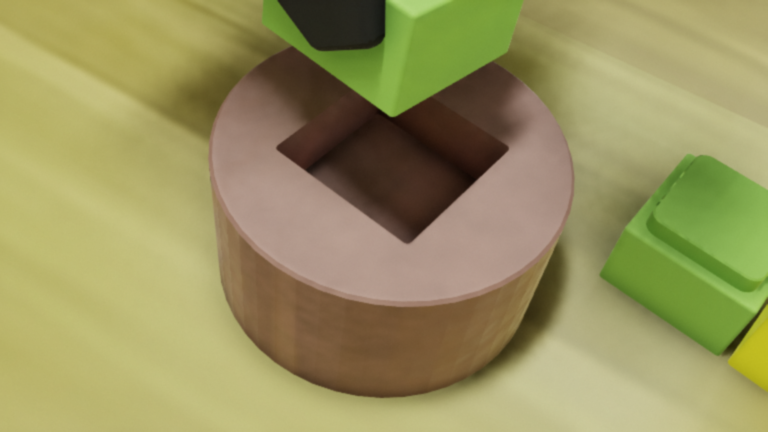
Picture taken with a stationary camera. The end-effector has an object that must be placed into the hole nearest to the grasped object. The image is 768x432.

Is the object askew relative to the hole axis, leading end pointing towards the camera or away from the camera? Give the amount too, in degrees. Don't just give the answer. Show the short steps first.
If it were straight, the object would be seen about 50° from end-on
It's seen about 56° from end-on
Its tail end leans 56 - 50 = 6° away from the camera, so its leading end points towards the camera
Answer: towards, 6°

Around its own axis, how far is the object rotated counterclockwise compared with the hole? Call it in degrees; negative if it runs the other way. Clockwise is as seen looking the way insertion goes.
-4

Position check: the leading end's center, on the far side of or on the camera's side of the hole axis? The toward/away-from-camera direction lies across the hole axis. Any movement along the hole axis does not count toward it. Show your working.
Leading end at (386, 38), hole at (394, 148)
Gap along the axis ≈ 24.6 mm
Pushed straight in, it lands at (374, 133)
Its miss has a component of 11.5 px away from the camera
Scale that way ≈ 3.65 px/mm
Offset = 11.5 / 3.65 = 3.2 mm
Answer: far side

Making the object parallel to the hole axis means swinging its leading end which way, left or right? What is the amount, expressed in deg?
right, 3°

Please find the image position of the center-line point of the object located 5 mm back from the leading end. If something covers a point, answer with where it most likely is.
(391, 14)

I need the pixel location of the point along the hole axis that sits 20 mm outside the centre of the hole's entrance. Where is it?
(407, 73)

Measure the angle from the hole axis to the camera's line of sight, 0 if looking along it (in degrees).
43°

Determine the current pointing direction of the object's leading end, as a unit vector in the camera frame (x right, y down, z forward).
[-0.16, 0.68, 0.71]

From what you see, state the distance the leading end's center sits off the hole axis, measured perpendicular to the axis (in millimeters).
5.5 mm
